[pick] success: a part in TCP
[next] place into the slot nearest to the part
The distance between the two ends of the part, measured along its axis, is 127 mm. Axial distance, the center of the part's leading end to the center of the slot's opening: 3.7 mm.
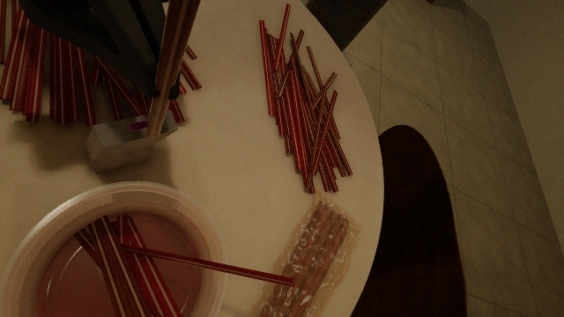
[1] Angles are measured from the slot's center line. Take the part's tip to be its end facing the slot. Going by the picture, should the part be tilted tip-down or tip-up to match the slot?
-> tip-up
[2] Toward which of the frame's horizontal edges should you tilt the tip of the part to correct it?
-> Toward the top edge
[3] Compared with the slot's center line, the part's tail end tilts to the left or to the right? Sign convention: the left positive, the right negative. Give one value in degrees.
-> 9.4
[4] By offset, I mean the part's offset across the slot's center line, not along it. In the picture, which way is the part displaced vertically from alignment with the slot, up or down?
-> Down
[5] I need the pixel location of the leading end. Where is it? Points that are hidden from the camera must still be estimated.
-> (152, 135)
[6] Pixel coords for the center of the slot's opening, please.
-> (139, 125)
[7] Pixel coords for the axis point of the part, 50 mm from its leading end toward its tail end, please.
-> (163, 89)
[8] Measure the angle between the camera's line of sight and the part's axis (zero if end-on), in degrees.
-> 17.6°
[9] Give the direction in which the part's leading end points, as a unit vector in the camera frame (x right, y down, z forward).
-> [-0.47, 0.22, 0.85]
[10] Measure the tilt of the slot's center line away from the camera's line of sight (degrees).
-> 16.4°
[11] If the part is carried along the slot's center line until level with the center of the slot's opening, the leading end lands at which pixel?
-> (150, 136)
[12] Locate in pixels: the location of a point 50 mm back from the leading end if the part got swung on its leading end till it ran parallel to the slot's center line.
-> (189, 109)
